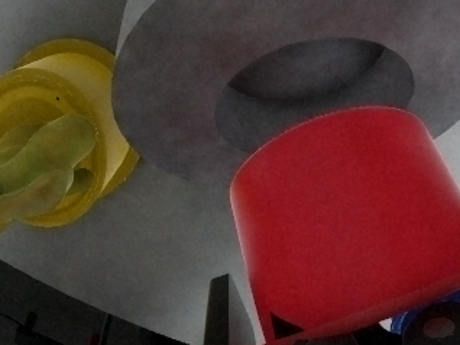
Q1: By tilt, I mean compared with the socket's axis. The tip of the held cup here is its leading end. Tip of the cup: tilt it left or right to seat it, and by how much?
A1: Right by 7°
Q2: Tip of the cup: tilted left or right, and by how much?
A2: Left by 7°
